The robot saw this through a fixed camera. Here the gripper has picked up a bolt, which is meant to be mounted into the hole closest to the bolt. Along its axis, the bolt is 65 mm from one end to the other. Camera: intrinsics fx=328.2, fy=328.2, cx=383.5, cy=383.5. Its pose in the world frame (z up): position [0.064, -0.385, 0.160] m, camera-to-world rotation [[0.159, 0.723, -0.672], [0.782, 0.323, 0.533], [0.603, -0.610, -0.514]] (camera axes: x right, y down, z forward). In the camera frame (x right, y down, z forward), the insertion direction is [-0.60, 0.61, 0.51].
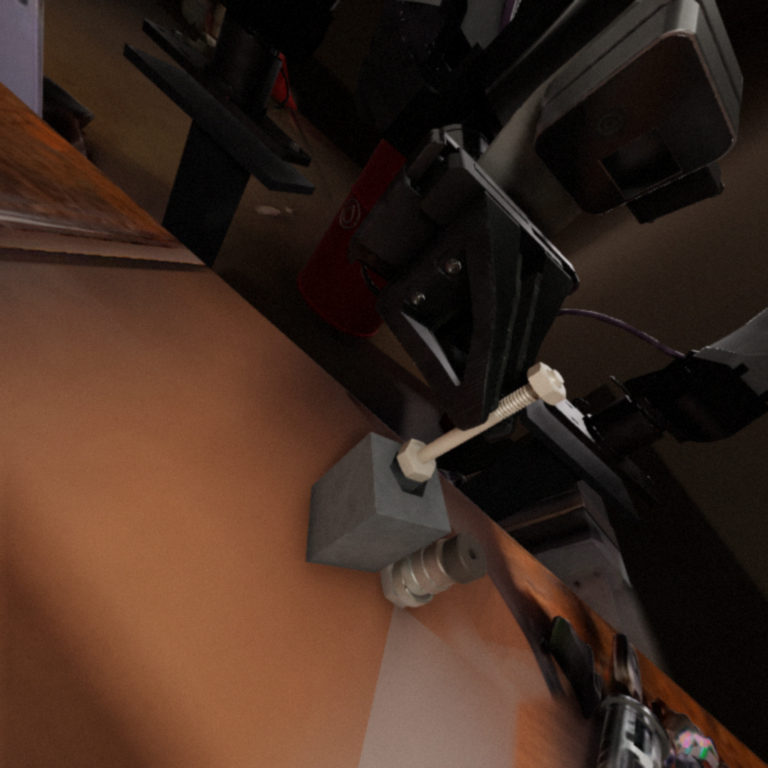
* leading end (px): (411, 463)
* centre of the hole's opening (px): (409, 473)
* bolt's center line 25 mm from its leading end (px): (456, 436)
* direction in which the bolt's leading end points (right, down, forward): [-0.60, 0.53, 0.59]
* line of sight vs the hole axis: 52.4°
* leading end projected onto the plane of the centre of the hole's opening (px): (405, 467)
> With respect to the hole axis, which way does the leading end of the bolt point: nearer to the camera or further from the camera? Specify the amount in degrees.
4.4° further
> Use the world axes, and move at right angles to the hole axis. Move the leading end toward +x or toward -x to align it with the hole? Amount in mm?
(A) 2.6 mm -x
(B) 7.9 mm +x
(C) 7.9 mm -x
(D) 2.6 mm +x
D
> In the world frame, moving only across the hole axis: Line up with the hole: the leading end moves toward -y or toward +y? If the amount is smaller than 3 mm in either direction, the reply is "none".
none
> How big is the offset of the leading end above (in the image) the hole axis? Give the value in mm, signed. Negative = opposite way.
2.8
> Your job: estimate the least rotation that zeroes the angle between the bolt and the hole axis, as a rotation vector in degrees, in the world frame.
[-1, -6, 0]
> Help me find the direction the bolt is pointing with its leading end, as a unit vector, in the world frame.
[-0.11, 0.02, -0.99]
